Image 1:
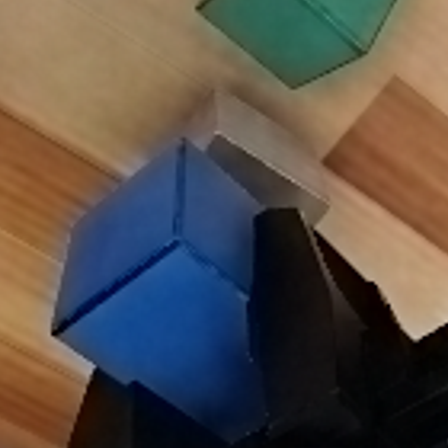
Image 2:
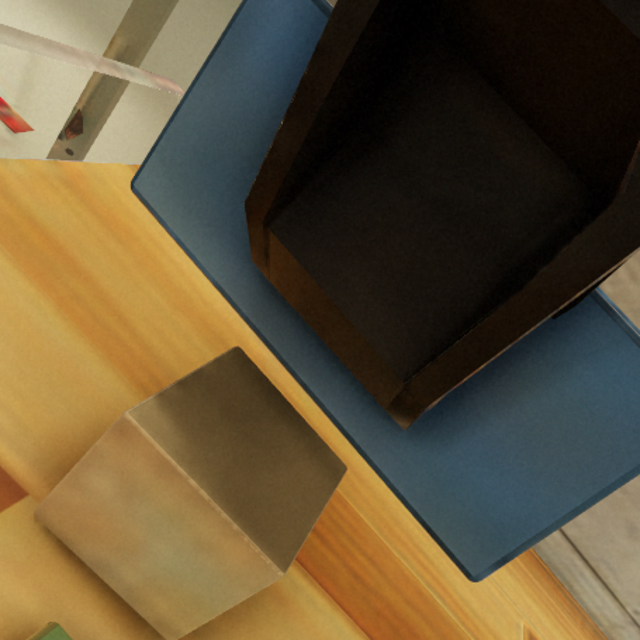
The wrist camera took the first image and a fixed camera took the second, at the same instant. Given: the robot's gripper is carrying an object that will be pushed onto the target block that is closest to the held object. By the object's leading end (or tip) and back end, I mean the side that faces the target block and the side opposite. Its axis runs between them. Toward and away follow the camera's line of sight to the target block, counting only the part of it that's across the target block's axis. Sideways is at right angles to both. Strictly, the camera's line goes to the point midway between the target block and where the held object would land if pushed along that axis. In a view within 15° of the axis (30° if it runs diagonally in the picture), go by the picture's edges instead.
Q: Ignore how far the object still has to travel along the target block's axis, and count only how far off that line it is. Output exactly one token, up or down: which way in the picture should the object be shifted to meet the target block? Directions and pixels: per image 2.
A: down

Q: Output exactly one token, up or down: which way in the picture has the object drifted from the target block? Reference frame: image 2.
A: up

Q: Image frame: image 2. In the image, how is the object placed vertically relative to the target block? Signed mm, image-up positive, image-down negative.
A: +1 mm

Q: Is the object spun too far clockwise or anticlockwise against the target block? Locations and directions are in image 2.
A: clockwise

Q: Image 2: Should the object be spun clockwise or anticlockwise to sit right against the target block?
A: anticlockwise

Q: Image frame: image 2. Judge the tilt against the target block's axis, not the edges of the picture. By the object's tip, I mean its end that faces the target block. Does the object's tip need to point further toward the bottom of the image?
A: No

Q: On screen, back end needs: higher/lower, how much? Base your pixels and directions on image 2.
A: Lower, 5.7°

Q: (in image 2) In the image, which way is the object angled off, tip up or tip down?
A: Tip down

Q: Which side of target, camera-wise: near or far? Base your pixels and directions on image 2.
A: Far.

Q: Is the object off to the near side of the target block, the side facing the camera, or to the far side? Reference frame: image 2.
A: far

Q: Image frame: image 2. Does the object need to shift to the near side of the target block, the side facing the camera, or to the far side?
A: near

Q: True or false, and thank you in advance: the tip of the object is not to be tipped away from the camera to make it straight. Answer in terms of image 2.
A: False
